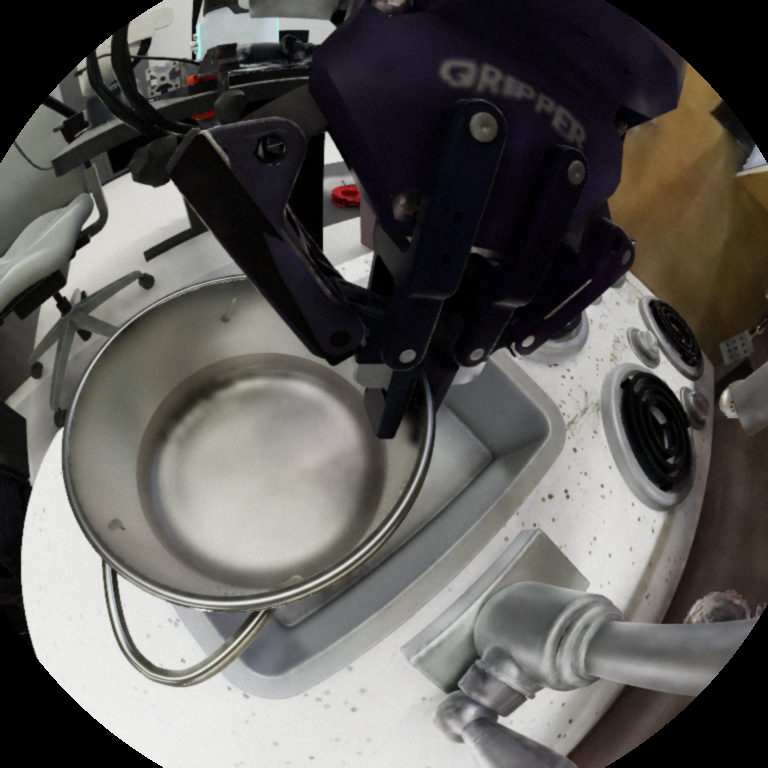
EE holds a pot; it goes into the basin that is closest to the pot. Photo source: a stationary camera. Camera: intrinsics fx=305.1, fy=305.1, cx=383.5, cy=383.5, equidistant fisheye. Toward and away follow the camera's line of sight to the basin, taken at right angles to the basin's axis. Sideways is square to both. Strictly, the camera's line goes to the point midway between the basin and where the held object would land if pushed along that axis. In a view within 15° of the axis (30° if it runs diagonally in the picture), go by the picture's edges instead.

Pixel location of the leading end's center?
[259, 464]
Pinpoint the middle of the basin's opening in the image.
[339, 439]
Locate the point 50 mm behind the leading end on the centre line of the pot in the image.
[233, 401]
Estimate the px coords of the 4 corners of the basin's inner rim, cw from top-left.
[120, 433], [398, 276], [557, 425], [260, 686]
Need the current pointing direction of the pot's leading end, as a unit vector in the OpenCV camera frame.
[-0.16, 0.64, 0.75]
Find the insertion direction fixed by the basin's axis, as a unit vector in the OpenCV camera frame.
[-0.13, 0.51, 0.85]
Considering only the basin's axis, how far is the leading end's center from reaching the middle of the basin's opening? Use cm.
1.19 cm
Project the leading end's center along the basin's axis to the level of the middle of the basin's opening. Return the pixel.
[265, 471]
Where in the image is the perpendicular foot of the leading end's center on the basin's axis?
[339, 430]
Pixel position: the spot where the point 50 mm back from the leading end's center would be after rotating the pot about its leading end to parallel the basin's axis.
[223, 422]
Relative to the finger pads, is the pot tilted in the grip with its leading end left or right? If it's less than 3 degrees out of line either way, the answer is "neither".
right
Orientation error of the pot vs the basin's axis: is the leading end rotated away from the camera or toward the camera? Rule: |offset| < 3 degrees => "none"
toward
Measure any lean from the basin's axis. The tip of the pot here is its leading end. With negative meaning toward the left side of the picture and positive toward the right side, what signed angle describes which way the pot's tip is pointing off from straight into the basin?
-6°
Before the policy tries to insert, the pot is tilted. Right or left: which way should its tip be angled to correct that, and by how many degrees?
Right, 6 degrees
